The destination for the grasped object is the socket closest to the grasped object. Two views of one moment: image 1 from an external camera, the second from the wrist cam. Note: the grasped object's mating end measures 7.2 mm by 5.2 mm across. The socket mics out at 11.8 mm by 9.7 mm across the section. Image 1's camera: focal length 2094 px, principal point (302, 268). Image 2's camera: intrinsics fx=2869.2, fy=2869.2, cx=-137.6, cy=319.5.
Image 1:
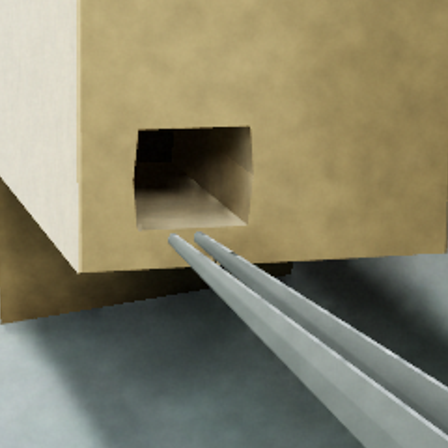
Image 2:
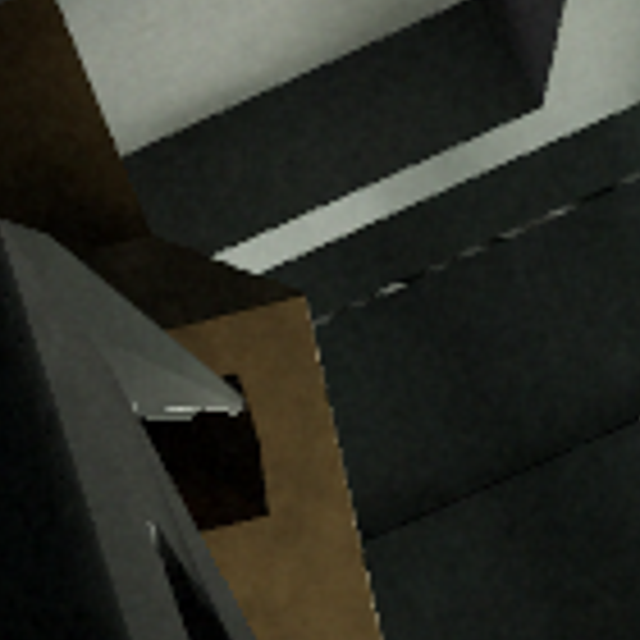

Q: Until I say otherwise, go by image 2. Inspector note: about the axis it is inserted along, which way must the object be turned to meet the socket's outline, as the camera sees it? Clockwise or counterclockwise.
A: counterclockwise
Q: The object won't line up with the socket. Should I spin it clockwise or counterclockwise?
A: Spin it 8° counterclockwise.
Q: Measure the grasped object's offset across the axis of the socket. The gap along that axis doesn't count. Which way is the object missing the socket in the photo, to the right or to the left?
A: It's missing it to the right.
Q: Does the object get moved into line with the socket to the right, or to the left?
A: left
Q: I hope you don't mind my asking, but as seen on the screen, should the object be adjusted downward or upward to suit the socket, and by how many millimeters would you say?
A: Downward, 4.6 mm
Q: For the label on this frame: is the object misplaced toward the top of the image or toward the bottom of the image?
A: Top
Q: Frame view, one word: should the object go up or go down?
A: down
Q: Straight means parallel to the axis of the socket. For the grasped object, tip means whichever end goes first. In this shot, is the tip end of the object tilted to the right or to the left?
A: It's tilted to the right.
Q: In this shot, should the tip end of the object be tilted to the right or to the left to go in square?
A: It should be tilted to the left.
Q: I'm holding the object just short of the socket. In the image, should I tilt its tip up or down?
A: Up
